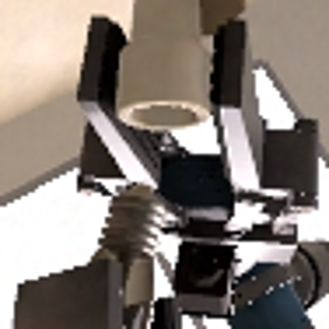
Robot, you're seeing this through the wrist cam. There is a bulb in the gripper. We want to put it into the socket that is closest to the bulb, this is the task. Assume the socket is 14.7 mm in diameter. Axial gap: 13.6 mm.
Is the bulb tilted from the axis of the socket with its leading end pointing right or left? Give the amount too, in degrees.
Right, 12.3°
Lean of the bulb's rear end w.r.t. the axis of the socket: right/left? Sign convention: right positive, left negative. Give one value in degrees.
-12.3
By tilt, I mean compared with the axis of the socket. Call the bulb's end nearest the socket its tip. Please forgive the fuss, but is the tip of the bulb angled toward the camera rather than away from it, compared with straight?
No
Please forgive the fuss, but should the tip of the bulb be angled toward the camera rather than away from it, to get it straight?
Yes
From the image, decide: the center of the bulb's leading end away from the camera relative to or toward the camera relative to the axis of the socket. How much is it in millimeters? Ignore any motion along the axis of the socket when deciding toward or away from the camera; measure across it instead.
Unclear from this view: somewhere between 5.0 mm away and 16.0 mm away. I'd look again from closer, or from another side.
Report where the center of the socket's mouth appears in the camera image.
(163, 117)
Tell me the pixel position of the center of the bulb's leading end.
(144, 186)
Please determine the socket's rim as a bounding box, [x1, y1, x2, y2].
[130, 105, 197, 127]
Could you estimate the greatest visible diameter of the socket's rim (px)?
68 px
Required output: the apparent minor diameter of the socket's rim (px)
22 px
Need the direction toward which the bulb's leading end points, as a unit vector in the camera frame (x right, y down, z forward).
[0.21, -0.85, 0.49]
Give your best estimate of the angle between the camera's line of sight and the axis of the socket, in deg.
71.0°
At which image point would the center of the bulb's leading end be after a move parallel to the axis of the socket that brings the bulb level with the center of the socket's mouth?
(146, 130)
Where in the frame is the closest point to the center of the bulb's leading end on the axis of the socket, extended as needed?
(162, 176)
